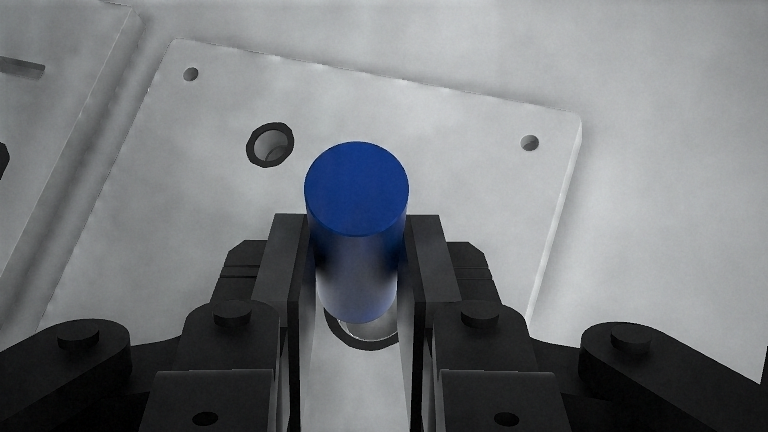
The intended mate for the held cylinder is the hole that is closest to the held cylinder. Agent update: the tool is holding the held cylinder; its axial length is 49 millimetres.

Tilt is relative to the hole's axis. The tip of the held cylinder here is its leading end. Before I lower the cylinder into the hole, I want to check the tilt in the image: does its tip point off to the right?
No

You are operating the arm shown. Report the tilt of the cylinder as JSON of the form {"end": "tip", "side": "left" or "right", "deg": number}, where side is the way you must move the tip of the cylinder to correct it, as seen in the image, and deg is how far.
{"end": "tip", "side": "right", "deg": 13.5}

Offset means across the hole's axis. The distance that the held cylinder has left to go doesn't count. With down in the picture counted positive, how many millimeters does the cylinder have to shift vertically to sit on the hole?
-2 mm

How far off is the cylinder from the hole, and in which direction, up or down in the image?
2 mm down

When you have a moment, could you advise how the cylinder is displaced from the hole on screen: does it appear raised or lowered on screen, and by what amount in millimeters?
Lowered, 2 mm
